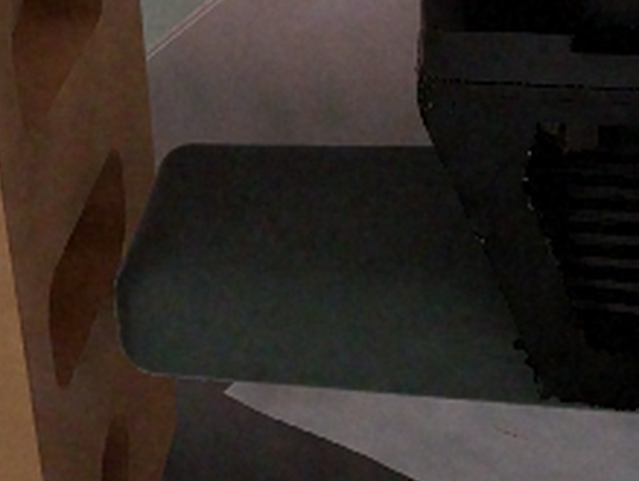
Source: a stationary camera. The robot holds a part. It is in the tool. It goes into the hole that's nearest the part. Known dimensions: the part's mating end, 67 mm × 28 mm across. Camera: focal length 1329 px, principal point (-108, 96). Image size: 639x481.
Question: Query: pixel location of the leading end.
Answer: (139, 250)
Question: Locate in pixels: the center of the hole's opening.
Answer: (91, 260)
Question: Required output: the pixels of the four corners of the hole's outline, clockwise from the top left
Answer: (118, 132), (128, 234), (59, 407), (44, 292)
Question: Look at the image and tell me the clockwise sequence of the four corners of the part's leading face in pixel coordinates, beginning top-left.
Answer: (159, 151), (166, 221), (116, 362), (106, 284)
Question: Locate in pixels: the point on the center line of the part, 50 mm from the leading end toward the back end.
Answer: (370, 260)
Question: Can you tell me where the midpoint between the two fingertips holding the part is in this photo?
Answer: (572, 297)
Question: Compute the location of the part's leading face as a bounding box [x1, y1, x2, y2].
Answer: [106, 151, 166, 362]
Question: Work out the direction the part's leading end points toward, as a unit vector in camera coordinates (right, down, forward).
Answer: [-0.92, 0.00, 0.40]
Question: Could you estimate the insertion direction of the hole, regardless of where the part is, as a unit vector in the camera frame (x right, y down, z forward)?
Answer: [-0.92, -0.02, 0.39]
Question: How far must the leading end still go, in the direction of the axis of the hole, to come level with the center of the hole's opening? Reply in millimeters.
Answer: 9.9 mm
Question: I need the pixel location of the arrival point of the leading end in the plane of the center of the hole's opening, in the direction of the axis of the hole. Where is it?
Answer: (96, 247)
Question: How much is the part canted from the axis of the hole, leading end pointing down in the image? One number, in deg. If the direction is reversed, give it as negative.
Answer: 1
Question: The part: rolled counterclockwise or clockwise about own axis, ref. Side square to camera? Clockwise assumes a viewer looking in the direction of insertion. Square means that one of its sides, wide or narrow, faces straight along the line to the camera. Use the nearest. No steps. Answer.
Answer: Counterclockwise
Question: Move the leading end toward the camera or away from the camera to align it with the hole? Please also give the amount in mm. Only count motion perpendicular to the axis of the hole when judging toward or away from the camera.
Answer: Hard to tell from this view: somewhere between 7.0 mm toward and 5.0 mm away. A closer look or another angle would help.
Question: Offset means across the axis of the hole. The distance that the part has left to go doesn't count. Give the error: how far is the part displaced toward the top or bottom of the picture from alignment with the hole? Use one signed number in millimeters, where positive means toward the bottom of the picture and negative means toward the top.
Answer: -3.1 mm
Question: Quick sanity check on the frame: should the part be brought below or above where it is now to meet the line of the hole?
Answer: Below
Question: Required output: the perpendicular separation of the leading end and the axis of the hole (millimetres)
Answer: 5.6 mm
